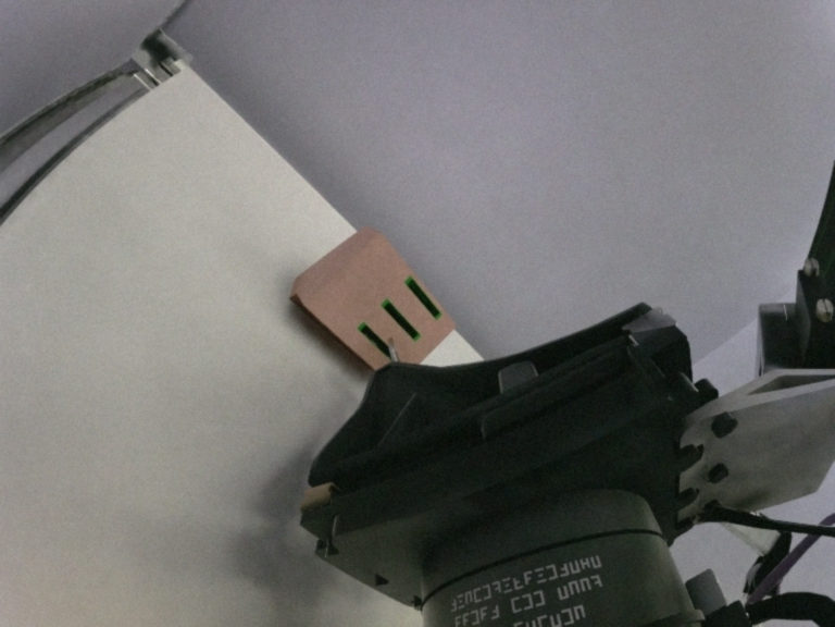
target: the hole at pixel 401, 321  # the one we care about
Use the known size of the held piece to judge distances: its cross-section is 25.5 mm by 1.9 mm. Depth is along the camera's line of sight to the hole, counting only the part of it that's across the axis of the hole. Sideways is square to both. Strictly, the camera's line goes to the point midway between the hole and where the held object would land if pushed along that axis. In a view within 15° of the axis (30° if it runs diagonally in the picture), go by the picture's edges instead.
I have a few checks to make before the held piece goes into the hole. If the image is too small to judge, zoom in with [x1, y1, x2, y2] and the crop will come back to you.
[300, 260, 430, 390]
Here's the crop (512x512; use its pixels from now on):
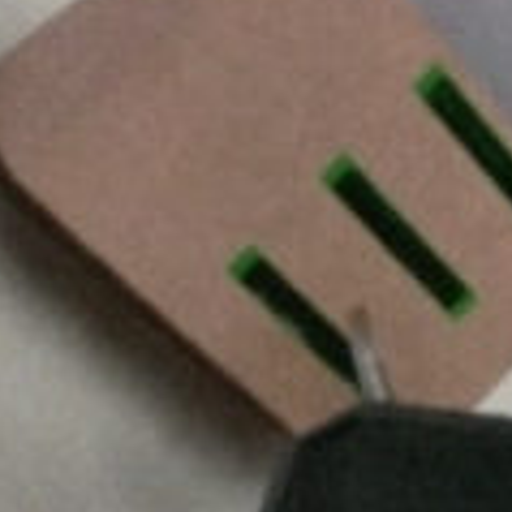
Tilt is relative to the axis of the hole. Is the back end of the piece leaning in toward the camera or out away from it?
toward
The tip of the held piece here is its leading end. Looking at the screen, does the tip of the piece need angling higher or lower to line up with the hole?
Lower
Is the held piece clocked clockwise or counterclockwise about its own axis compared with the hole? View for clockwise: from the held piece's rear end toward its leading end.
Clockwise
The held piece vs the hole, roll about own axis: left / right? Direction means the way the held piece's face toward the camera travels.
Right
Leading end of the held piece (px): (378, 367)
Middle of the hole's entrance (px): (402, 241)
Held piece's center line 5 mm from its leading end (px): (381, 387)
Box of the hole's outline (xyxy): [329, 163, 469, 312]
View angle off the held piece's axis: 31°
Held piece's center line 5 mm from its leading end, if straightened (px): (394, 384)
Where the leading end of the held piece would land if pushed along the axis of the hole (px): (354, 341)
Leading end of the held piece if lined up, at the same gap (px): (428, 264)
